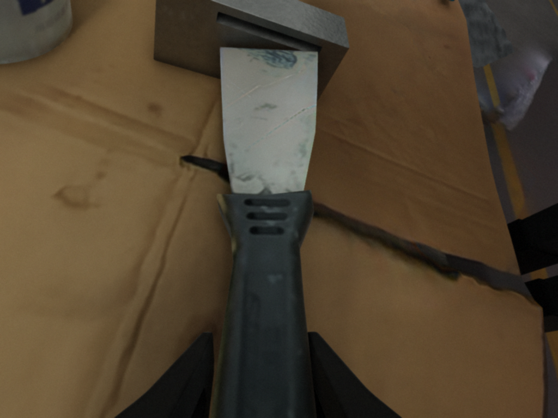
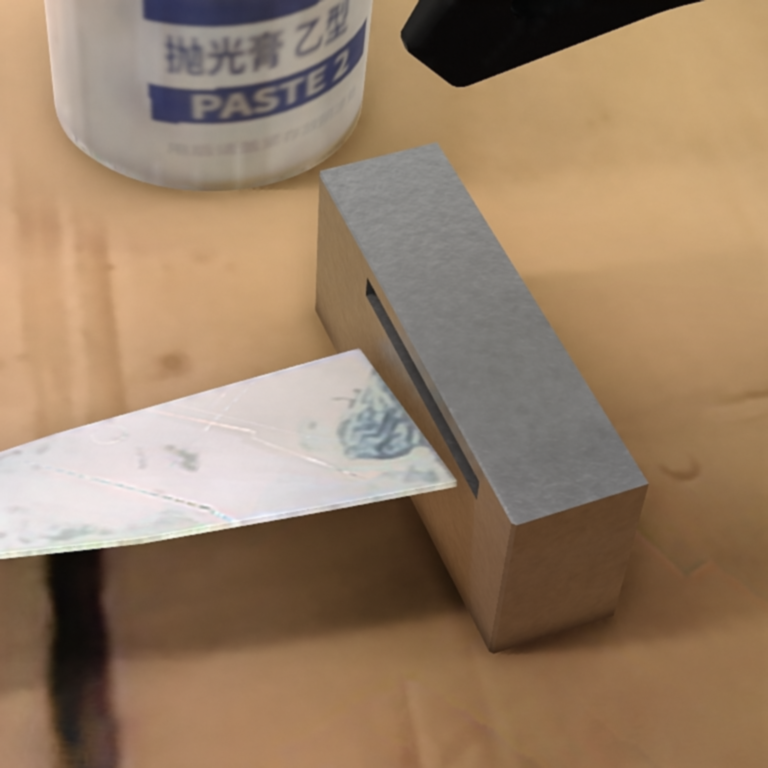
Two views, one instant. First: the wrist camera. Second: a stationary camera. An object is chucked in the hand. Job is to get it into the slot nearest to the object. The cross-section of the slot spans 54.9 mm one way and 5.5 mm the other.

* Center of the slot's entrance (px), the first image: (271, 35)
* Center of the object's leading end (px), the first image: (269, 50)
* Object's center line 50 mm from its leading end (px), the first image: (267, 116)
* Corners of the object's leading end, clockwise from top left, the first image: (219, 46), (317, 51), (317, 53), (220, 49)
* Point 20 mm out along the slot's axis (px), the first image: (271, 60)
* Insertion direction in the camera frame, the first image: [-0.01, -0.87, 0.49]
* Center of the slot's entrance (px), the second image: (419, 384)
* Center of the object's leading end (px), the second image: (406, 413)
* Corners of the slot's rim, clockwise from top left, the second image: (367, 277), (479, 482), (476, 500), (365, 295)
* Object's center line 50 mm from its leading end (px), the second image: (158, 468)
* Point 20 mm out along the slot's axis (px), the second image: (323, 411)
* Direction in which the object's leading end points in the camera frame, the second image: [0.93, -0.20, 0.31]
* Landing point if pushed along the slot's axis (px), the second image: (419, 409)
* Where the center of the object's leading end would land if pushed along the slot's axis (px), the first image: (269, 46)
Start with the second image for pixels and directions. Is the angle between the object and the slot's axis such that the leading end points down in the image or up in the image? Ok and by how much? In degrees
Down, 3.3°
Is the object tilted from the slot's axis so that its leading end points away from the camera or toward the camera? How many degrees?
Away, 1.9°
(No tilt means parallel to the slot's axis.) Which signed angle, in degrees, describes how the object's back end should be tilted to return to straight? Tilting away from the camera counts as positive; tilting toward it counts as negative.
+1.9°
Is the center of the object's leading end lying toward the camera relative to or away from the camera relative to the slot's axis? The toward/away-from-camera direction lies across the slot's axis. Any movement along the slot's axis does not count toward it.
Away
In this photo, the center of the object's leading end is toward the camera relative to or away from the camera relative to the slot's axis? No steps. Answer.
Away
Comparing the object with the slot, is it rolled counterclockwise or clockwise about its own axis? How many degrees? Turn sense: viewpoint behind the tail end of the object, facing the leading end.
Counterclockwise, 17.1°
